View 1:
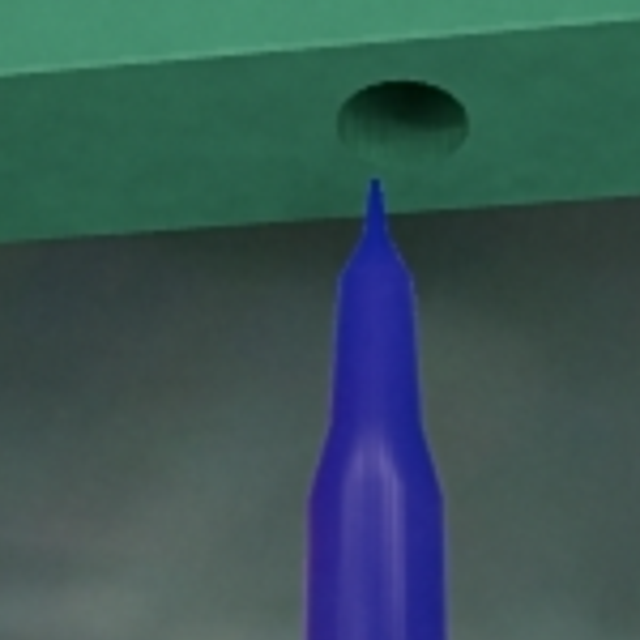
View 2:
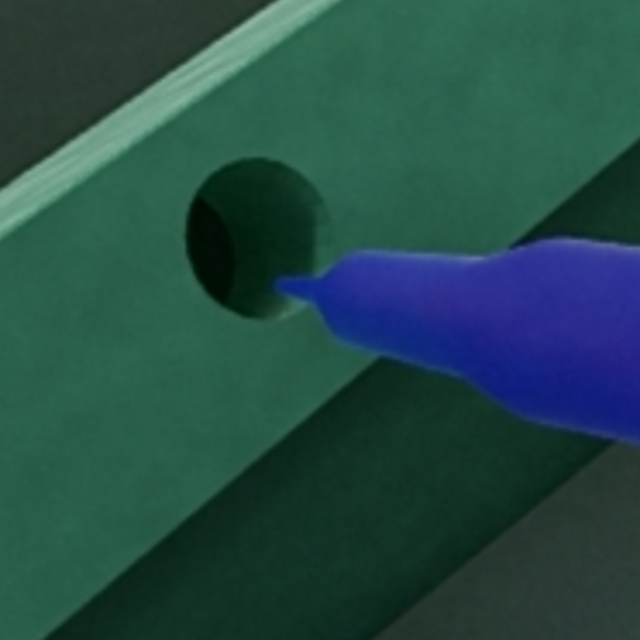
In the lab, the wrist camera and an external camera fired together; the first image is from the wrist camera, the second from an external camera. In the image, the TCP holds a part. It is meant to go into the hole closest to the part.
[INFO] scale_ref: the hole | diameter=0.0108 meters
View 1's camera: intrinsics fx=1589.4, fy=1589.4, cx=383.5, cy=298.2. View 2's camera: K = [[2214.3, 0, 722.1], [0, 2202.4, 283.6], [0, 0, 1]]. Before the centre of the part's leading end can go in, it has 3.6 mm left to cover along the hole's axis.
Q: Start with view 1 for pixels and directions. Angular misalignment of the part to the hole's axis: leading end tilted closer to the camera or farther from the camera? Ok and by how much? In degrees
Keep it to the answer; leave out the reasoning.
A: closer, 12.2 degrees
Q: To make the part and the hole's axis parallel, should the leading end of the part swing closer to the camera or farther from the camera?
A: farther
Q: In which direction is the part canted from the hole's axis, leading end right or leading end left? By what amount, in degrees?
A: left, 1.3 degrees
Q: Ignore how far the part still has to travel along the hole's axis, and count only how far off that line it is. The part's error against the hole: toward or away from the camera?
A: Away
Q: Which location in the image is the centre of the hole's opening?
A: [402, 125]
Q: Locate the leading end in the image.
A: [375, 180]
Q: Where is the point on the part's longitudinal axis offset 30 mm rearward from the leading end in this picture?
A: [375, 542]
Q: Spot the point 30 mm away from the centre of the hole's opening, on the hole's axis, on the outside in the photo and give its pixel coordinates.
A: [397, 448]
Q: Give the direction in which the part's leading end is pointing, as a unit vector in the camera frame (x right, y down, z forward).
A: [0.00, -0.92, 0.39]
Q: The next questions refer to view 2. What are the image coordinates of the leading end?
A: [279, 285]
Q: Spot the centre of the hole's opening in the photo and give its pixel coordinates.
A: [261, 238]
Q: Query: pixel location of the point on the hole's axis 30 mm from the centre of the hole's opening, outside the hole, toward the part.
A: [511, 182]
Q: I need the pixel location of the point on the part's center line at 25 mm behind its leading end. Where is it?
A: [531, 326]
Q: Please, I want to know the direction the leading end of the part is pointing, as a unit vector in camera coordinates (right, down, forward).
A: [-0.71, -0.09, 0.70]
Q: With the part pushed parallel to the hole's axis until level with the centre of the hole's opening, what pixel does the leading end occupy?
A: [254, 290]
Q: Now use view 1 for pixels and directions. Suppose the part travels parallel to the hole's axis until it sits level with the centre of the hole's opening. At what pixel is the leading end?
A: [376, 147]
